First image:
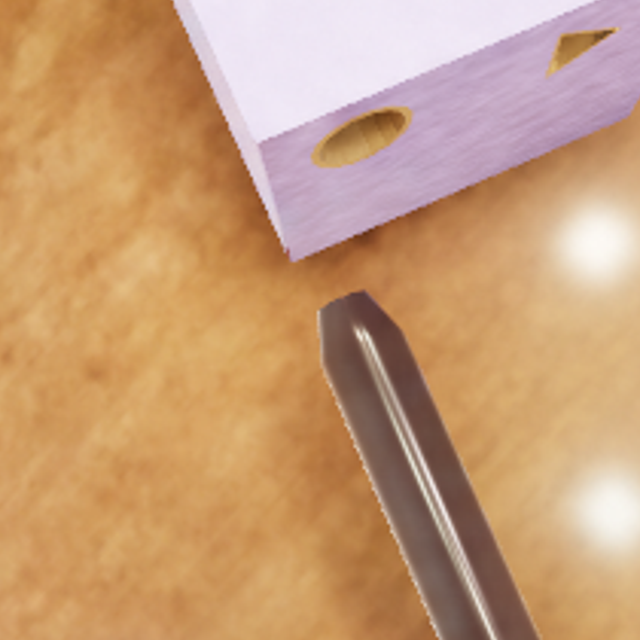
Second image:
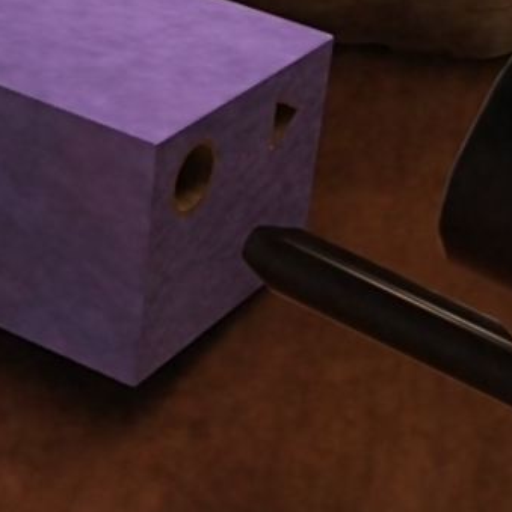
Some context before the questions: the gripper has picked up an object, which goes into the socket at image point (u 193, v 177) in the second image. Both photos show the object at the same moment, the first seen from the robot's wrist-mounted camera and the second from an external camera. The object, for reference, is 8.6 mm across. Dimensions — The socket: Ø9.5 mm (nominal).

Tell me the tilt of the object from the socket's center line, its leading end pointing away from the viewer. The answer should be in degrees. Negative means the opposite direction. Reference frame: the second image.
-2
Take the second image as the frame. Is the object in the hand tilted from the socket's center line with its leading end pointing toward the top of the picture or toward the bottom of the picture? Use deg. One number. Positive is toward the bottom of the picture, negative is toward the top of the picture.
-4
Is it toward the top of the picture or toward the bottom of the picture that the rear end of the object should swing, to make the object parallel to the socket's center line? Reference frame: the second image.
up
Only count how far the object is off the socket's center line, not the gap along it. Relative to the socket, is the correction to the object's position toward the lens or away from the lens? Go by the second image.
Away from the lens
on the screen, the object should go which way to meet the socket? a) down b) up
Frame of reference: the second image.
b
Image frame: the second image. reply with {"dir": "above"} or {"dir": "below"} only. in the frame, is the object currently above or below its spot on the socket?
{"dir": "below"}
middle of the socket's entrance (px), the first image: (362, 138)
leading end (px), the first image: (341, 302)
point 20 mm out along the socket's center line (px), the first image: (446, 313)
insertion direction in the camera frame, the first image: [-0.40, -0.89, 0.22]
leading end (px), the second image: (252, 243)
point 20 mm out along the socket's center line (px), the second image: (323, 227)
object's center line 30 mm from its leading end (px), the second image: (460, 343)
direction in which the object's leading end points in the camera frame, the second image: [-0.84, -0.42, 0.34]
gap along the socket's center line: 15 mm
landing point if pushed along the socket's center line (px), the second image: (157, 206)
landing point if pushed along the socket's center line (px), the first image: (283, 174)
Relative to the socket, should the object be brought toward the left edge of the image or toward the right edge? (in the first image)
It should be brought toward the right edge.
